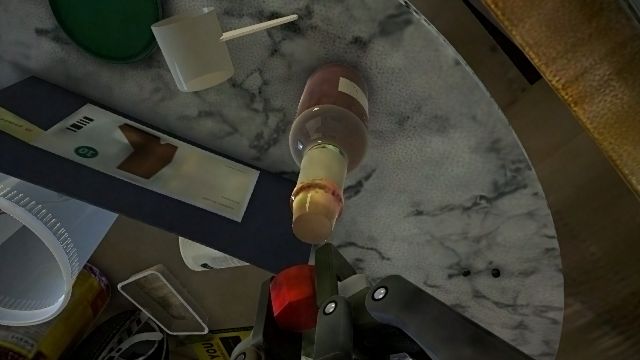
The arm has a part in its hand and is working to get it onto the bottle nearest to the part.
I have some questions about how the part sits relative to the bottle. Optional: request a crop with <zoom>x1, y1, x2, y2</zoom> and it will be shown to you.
<zoom>230, 180, 380, 330</zoom>
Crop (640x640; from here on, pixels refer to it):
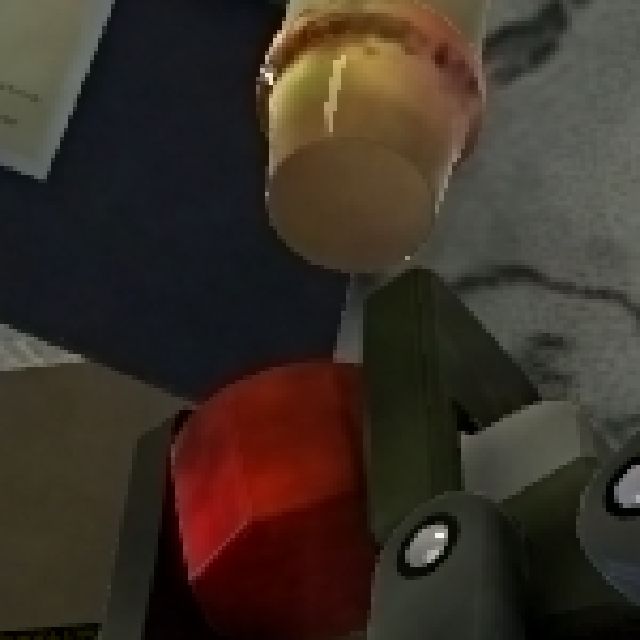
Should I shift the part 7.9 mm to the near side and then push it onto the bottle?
No. Swing the part's tail end 20° left and 8° to the near side, pivoting on its leading end. Then make that move, and slide it straight on.
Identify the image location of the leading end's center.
(297, 441)
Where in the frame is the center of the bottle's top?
(350, 206)
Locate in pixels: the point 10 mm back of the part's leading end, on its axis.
(318, 532)
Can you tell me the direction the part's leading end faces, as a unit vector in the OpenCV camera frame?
[-0.22, -0.65, 0.72]
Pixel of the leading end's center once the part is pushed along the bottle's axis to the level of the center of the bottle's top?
(331, 261)
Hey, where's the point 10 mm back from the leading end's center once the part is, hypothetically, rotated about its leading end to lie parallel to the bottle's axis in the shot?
(282, 521)
